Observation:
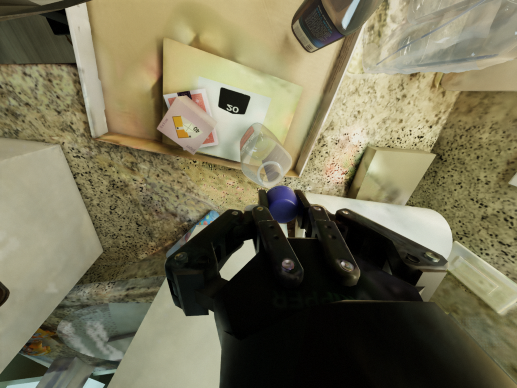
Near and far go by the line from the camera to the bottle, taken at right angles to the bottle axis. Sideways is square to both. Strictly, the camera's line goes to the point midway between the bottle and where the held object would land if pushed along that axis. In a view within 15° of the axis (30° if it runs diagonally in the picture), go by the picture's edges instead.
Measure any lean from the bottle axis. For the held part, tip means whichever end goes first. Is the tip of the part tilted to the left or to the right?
The tip is tilted to the right.
